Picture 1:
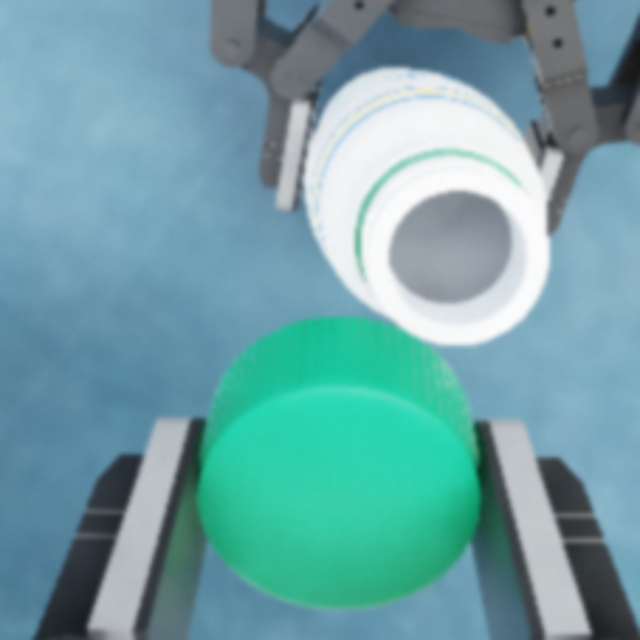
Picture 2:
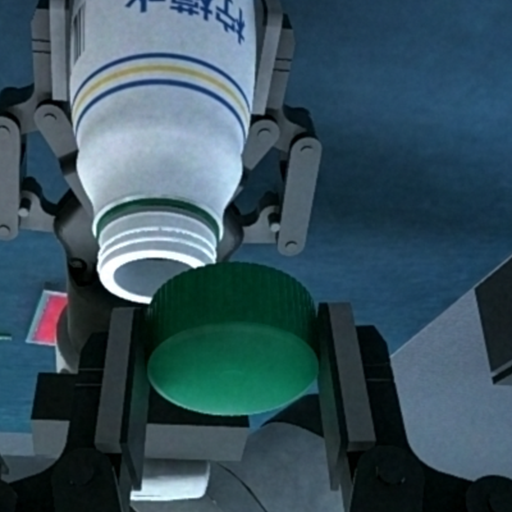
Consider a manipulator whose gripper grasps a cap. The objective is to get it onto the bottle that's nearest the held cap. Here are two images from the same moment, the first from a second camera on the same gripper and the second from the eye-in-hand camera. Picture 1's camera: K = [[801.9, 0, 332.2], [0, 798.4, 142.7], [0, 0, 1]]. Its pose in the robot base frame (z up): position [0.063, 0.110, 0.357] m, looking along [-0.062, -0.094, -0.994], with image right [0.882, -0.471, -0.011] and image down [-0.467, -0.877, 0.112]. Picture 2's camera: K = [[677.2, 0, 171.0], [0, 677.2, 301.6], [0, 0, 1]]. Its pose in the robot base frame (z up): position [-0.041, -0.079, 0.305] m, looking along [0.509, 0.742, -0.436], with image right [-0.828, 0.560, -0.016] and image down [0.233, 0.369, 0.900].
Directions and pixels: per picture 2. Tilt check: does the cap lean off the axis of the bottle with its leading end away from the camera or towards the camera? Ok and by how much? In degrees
Away, 13°
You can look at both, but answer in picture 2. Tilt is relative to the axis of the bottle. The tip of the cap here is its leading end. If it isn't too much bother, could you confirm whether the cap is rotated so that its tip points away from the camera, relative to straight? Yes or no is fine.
Yes
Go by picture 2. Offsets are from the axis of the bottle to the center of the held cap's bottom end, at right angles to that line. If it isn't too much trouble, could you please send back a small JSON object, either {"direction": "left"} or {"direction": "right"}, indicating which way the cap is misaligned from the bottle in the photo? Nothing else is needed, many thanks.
{"direction": "right"}
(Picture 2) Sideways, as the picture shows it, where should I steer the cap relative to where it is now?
Further left
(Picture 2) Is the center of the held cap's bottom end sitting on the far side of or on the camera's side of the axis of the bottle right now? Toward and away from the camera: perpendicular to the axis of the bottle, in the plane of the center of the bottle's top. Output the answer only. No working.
Camera's side
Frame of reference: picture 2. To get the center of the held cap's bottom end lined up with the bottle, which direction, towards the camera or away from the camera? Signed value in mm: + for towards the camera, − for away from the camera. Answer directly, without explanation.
-23.6
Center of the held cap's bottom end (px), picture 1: [339, 427]
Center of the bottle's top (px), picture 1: [457, 259]
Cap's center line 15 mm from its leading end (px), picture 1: [338, 497]
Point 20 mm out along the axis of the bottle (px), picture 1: [475, 290]
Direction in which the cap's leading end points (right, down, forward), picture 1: [0.02, -0.33, 0.94]
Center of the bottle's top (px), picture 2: [156, 279]
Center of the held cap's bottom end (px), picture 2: [230, 317]
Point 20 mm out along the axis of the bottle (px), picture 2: [154, 341]
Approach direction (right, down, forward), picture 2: [0.02, -0.90, 0.44]
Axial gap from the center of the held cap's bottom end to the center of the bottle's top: 23.3 mm
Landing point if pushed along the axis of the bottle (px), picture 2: [228, 237]
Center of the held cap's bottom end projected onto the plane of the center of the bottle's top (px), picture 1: [339, 371]
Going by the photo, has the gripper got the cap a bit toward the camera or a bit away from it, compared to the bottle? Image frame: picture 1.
A bit away from the camera, 16.7 mm.
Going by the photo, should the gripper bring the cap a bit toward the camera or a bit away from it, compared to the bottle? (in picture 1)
A bit toward the camera, 16.7 mm.
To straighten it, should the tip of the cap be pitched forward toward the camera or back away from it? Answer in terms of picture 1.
The tip should be pitched back away from the camera.
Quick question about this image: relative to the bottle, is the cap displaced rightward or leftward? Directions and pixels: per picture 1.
It's displaced leftward.
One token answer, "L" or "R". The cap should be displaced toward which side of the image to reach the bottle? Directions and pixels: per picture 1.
R
